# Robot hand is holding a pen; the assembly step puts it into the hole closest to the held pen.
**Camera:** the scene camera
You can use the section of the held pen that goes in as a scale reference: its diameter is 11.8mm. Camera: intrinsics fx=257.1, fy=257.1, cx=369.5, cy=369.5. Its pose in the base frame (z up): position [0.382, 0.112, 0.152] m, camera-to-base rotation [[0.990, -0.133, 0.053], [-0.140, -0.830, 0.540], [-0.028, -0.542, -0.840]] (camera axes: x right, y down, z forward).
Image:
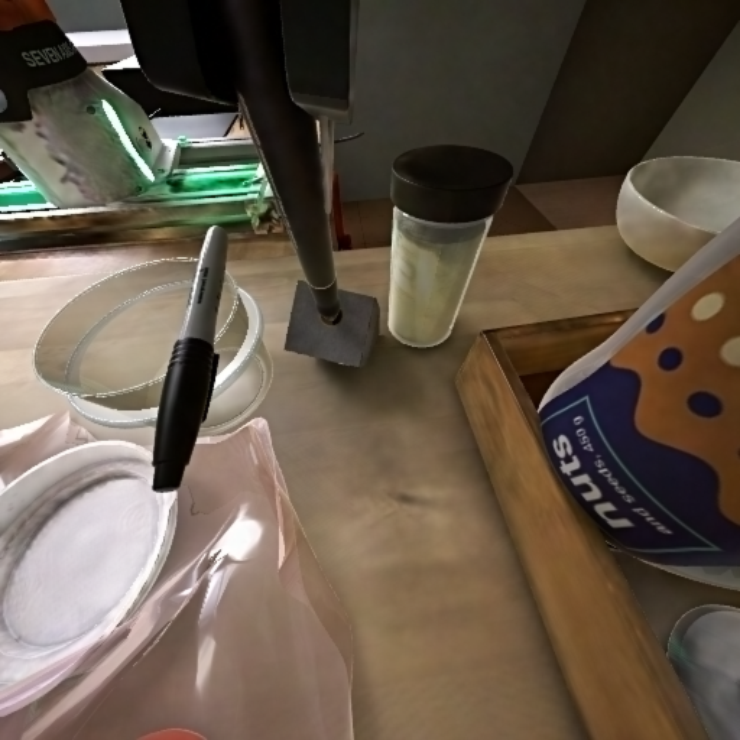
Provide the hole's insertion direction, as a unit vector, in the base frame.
[0.15, 0.60, -0.79]
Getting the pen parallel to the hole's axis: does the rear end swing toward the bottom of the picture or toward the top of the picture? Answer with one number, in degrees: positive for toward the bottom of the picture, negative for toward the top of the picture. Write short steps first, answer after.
Leading end at (331, 318)
50 mm back along its center line: (321, 276)
If it were straight, that would be at (299, 304)
The difference has a component of 27.9 px toward the top of the picture
At about 2.8 px/mm, that's 27.9 / 2.8 = 10.0 mm
Its rear end leans asin(10.0 / 50) = 12° that way, so its leading end points toward the bottom of the picture
=> +12
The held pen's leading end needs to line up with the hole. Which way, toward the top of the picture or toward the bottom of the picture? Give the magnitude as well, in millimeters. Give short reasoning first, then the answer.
Leading end at (331, 318), hole at (331, 314)
Gap along the axis ≈ 0.4 mm
Pushed straight in, it lands at (332, 318)
Its miss has a component of 4.4 px toward the bottom of the picture
Scale that way ≈ 1.81 px/mm
Offset = 4.4 / 1.81 = 2.4 mm
=> Up, 2.4 mm
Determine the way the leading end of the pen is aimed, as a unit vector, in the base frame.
[-0.03, 0.45, -0.89]
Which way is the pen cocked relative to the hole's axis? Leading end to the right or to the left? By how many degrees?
Left, 9°
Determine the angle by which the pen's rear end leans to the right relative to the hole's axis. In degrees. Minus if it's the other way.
+9
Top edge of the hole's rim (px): (331, 303)
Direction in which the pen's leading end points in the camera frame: [-0.07, 0.11, 0.99]
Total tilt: 15°
